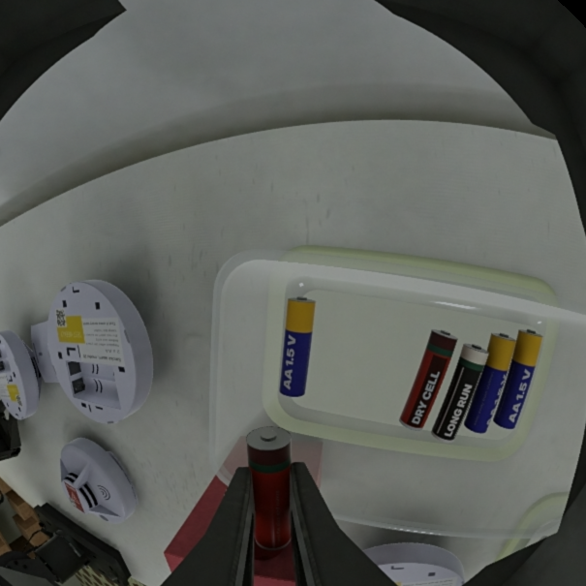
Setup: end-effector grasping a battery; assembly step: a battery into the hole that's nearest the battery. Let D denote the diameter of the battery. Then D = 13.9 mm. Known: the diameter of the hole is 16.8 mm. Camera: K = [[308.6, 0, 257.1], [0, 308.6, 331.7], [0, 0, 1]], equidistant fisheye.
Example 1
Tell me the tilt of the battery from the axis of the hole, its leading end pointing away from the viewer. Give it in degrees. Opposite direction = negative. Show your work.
If it were straight, the battery would be seen about 41° from end-on
It's seen about 39° from end-on
Its tail end leans 41 - 39 = 2° toward the viewer, so its leading end points away from the viewer
Answer: 2
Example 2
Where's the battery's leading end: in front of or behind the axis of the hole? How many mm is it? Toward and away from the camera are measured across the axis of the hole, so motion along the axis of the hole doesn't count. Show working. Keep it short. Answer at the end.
Leading end at [273, 537], hole at [262, 544]
Gap along the axis ≈ 0.8 mm
Pushed straight in, it lands at [273, 538]
Its miss has a component of 4.9 px away from the viewer
Scale that way ≈ 1.83 px/mm
Offset = 4.9 / 1.83 = 2.7 mm
Answer: 2.7 mm behind
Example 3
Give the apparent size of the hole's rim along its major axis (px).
43
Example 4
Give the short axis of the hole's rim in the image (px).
31
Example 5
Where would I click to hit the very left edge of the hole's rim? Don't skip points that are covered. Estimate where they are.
[240, 544]
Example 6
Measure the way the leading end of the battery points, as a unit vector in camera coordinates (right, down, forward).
[0.05, 0.97, 0.22]
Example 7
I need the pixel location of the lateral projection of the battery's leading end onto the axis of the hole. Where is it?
[262, 543]
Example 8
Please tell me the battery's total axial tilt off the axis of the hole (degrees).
1
